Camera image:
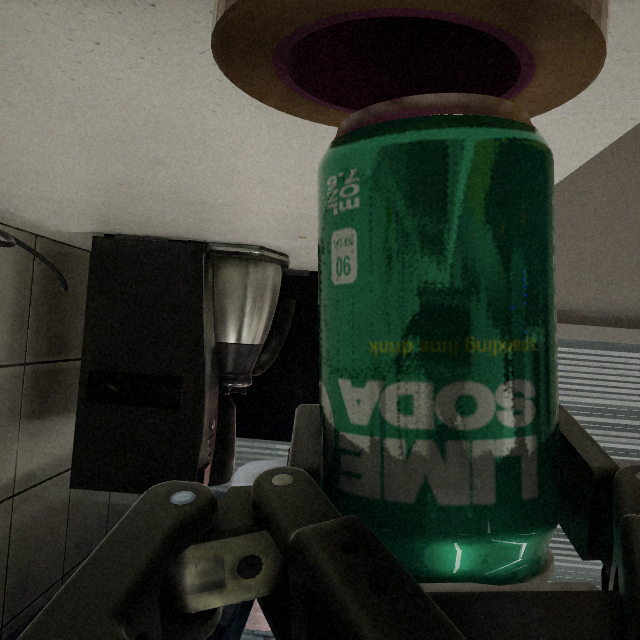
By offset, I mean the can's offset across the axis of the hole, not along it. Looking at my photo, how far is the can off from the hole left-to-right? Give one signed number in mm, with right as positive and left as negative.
+9 mm
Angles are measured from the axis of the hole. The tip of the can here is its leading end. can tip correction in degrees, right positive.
5
